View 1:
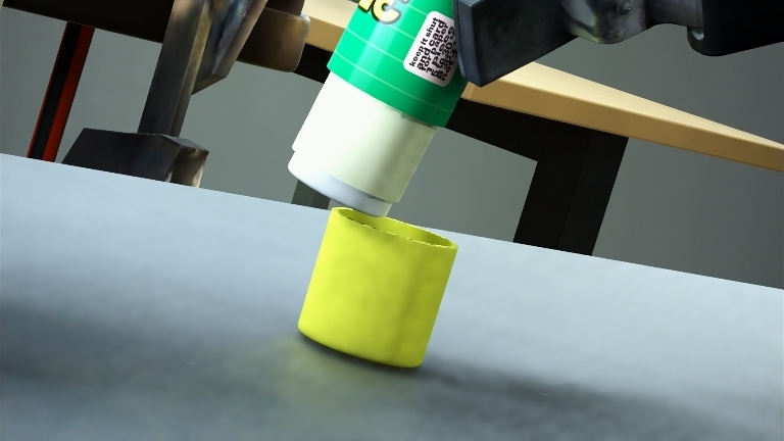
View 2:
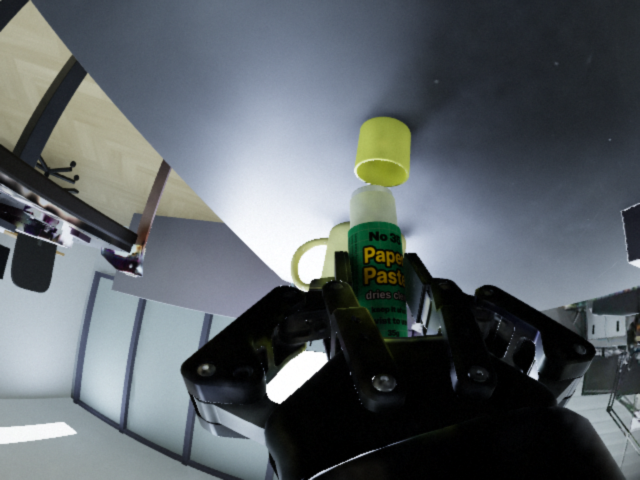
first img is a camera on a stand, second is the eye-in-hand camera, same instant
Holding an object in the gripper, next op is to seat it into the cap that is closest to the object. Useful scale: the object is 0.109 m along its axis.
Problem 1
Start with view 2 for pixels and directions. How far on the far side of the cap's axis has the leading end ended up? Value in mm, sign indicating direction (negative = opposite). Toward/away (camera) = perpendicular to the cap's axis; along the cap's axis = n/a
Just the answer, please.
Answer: +18.5
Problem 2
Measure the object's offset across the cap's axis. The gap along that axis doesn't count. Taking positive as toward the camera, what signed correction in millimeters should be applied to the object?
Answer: +18.5 mm
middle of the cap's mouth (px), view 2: [381, 173]
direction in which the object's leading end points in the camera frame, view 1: [-0.46, 0.88, 0.14]
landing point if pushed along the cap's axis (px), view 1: [329, 213]
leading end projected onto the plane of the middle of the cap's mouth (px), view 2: [372, 188]
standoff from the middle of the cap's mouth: 4.7 mm
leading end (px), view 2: [371, 195]
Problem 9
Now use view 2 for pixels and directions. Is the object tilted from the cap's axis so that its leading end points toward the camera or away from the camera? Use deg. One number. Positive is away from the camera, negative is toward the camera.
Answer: +5.2
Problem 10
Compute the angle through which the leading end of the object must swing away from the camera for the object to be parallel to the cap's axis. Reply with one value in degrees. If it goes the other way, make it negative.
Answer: -5.2
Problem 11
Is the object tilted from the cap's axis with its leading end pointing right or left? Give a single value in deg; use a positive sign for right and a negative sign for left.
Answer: -9.3
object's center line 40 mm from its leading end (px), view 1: [417, 35]
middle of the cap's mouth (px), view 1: [395, 227]
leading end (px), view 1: [335, 193]
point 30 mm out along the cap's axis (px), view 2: [376, 224]
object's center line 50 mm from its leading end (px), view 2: [376, 276]
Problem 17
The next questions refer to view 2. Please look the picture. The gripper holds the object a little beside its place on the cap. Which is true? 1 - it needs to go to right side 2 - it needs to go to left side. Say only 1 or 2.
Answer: 1
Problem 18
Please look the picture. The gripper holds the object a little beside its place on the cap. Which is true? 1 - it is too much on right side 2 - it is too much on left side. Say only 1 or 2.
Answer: 2
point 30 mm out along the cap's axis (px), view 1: [433, 102]
